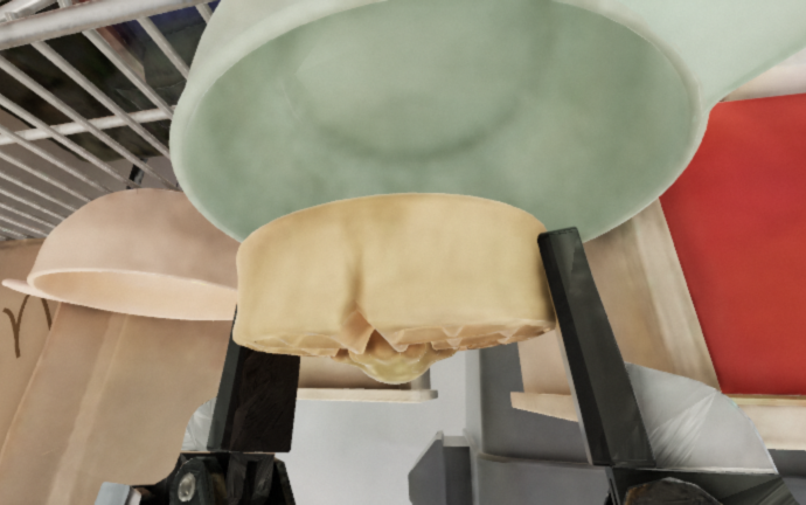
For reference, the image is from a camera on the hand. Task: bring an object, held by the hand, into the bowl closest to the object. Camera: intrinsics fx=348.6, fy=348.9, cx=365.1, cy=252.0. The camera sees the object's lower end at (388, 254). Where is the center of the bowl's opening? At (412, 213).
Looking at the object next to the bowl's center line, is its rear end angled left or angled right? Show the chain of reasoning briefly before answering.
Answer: Leading end at (388, 254)
30 mm back along its center line: (395, 378)
If it were straight, that would be at (389, 378)
The difference has a component of 6.2 px right
At about 4.37 px/mm, that's 6.2 / 4.37 = 1.4 mm
Its rear end leans asin(1.4 / 30) = 3° that way, so its leading end points left
Answer: Right
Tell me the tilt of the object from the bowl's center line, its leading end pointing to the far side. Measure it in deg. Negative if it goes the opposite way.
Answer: -3
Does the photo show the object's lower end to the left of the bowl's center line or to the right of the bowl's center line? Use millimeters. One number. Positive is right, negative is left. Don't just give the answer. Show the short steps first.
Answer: Leading end at (388, 254), bowl at (412, 213)
Gap along the axis ≈ 12.5 mm
Pushed straight in, it lands at (387, 211)
Its miss has a component of 24.4 px left
Scale that way ≈ 3.69 px/mm
Offset = 24.4 / 3.69 = 6.6 mm
Answer: -6.6
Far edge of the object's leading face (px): (392, 285)
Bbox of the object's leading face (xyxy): [241, 187, 541, 286]
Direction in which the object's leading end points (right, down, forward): [-0.04, -0.95, 0.32]
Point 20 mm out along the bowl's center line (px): (414, 284)
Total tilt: 4°
